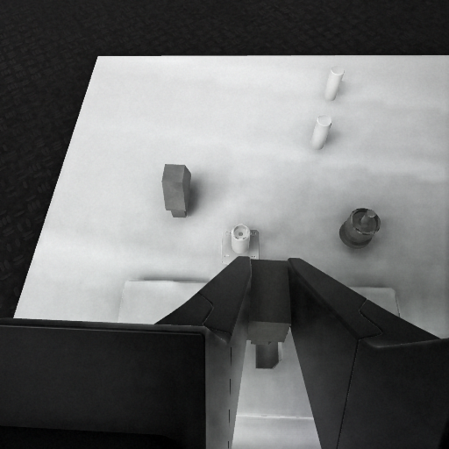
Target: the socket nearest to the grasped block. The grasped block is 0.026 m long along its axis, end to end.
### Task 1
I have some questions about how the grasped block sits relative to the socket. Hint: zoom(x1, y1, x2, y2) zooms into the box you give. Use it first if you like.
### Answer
zoom(190, 280, 310, 400)
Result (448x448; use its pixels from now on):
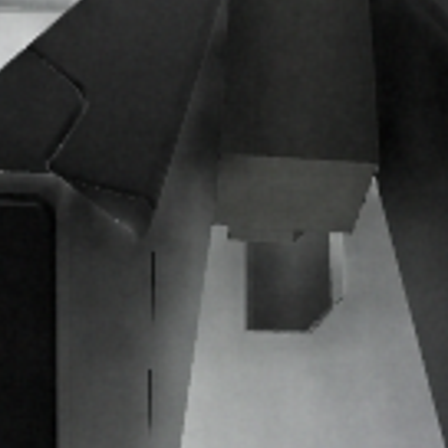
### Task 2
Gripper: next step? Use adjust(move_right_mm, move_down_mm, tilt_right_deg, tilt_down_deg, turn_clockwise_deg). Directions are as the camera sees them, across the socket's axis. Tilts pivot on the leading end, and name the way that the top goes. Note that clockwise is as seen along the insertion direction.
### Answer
adjust(3.1, 5.5, -1, 11, 0)
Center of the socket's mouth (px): (293, 237)
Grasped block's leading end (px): (271, 158)
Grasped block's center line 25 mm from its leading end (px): (295, 41)
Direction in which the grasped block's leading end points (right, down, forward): [0.01, 0.62, 0.79]
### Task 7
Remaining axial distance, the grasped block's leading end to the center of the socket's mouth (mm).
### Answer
Unclear when looking along the axis: probably 11 to 26 mm. A look from the side would settle it.
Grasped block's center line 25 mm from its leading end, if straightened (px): (293, 99)
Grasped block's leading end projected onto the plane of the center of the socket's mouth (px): (261, 183)
